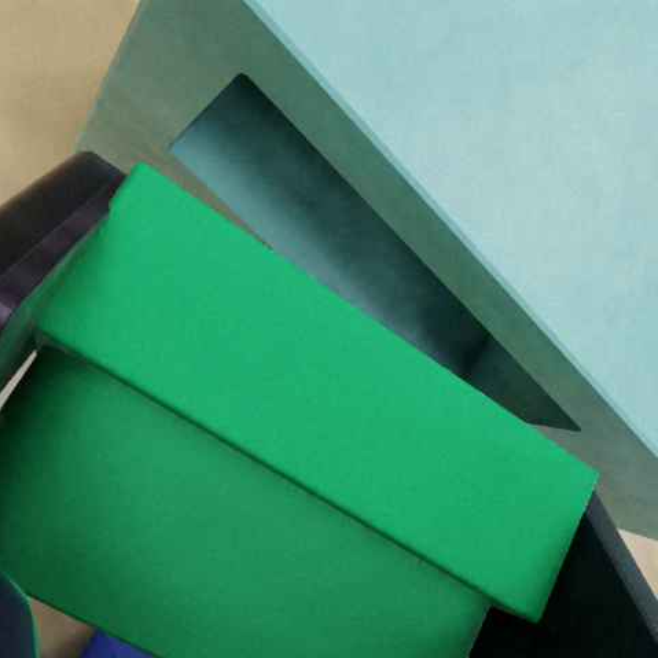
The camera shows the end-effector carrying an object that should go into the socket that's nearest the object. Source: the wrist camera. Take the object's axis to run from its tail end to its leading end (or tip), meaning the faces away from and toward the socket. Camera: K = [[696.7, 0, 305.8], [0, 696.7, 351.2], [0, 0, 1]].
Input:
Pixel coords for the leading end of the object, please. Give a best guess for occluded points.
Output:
[338, 347]

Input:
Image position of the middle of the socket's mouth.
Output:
[366, 283]

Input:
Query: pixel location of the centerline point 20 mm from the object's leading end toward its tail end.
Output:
[262, 486]

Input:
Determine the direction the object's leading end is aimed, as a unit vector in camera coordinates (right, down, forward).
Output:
[0.47, -0.84, 0.26]

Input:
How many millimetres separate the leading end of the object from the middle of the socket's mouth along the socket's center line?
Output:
13.4 mm

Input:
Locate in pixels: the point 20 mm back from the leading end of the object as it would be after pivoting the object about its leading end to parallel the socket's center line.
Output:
[244, 475]

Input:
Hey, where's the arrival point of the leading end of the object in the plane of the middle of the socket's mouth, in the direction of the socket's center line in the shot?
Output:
[396, 269]

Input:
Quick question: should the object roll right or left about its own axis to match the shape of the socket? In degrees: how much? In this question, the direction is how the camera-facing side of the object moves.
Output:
8° right

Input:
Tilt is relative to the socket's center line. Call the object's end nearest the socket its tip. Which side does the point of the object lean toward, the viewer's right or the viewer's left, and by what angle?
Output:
The viewer's left, 8°

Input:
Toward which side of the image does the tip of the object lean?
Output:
Left

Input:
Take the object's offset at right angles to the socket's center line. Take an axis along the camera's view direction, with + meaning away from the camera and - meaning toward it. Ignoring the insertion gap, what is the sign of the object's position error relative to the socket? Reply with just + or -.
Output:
-

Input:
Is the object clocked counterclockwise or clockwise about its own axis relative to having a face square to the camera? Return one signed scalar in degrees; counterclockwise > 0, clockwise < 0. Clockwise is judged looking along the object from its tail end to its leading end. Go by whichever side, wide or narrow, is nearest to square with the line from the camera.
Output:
-17
